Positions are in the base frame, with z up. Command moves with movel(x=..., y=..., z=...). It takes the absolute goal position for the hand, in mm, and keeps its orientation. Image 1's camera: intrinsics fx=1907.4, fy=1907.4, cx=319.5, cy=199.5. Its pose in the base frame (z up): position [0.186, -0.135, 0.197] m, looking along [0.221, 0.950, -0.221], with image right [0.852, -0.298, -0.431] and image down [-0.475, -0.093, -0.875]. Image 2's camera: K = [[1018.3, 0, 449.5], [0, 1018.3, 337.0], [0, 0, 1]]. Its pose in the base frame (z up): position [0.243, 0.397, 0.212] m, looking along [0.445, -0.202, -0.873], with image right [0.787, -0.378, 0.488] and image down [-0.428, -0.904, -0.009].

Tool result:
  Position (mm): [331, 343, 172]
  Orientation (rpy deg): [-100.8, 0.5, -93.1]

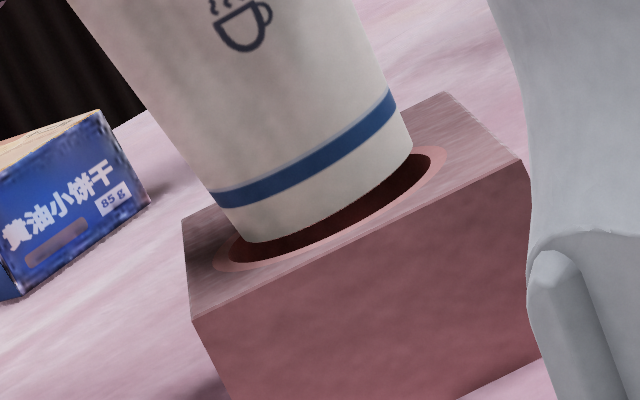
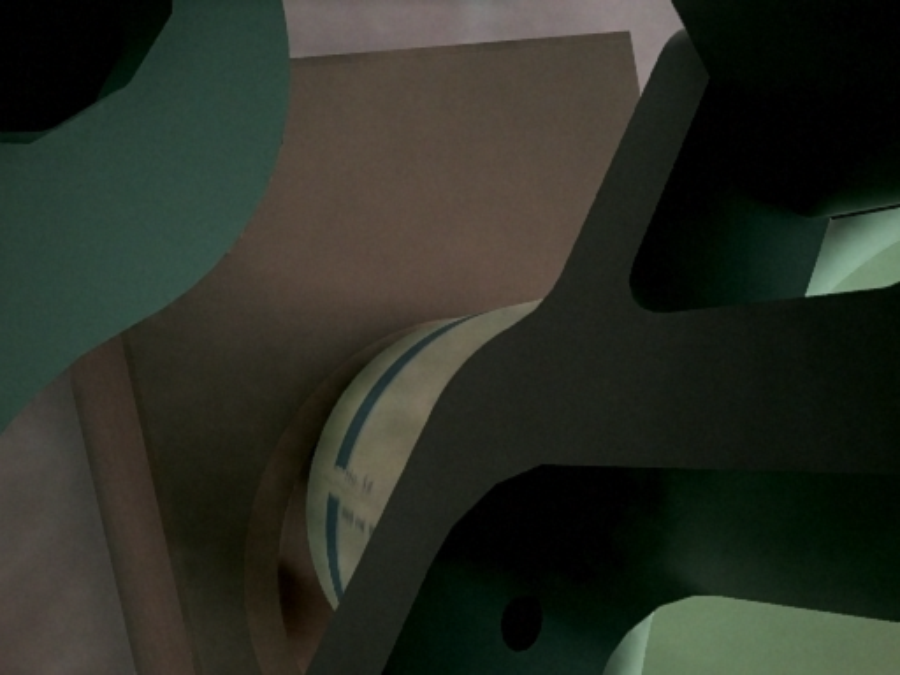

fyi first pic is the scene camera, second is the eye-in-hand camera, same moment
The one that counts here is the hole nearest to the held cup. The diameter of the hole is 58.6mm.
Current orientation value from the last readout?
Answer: [-100.8, 0.5, -93.1]
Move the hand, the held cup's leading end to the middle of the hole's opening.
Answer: movel(x=327, y=336, z=170)
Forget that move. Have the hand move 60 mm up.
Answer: movel(x=331, y=343, z=232)
